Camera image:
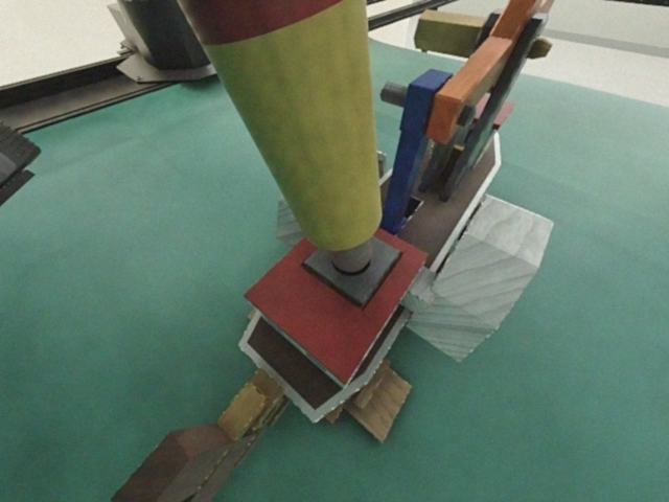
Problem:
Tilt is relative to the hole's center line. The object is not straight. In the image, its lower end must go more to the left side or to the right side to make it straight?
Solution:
left

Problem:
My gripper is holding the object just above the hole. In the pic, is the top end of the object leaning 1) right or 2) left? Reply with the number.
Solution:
2

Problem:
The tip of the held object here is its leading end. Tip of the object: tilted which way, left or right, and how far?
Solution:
11° to the right

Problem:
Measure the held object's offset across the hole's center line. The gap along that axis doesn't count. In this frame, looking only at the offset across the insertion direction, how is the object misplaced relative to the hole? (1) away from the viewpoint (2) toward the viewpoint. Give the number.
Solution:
2

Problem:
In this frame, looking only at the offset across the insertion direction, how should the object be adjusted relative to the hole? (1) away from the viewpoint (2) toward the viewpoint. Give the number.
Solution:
1

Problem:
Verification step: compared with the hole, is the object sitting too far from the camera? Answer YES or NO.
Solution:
NO

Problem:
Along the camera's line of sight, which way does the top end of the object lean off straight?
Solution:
Toward the camera
